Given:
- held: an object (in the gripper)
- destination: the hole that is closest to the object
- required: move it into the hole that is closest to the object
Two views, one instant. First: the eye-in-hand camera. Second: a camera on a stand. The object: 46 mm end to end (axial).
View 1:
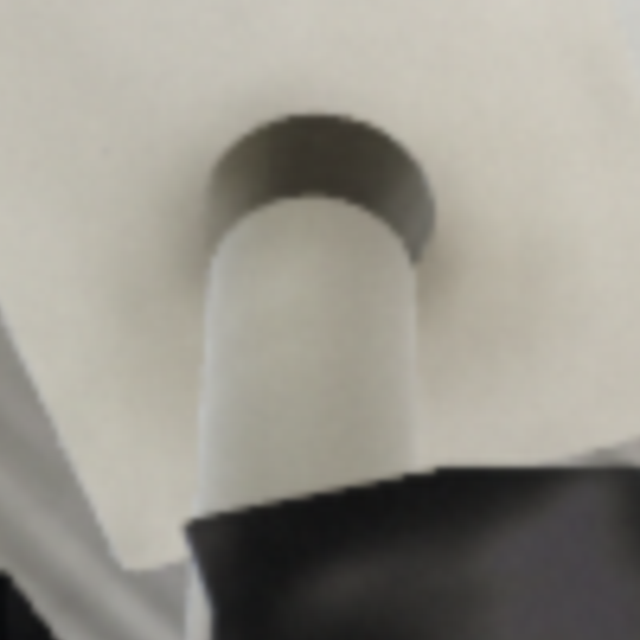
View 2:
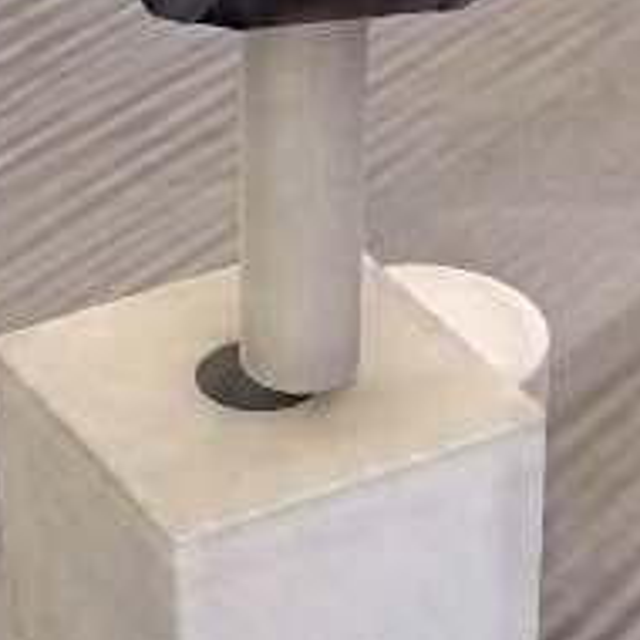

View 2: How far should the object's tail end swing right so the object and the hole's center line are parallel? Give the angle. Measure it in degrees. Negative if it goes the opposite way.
-1
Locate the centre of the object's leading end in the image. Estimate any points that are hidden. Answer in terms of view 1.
(312, 278)
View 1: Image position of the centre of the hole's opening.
(318, 211)
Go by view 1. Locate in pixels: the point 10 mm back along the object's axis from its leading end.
(309, 416)
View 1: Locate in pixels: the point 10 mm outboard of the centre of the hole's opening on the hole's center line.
(318, 342)
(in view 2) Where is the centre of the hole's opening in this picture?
(259, 373)
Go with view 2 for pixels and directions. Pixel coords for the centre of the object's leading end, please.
(299, 363)
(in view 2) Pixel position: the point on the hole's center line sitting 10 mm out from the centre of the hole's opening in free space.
(257, 251)
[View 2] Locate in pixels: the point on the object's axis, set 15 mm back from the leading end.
(302, 178)
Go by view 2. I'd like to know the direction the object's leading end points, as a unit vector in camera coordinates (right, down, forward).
[-0.06, 0.77, 0.64]
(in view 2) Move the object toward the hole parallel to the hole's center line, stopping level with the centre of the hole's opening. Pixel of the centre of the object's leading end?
(300, 371)
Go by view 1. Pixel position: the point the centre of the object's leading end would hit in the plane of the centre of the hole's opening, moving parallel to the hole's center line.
(312, 269)
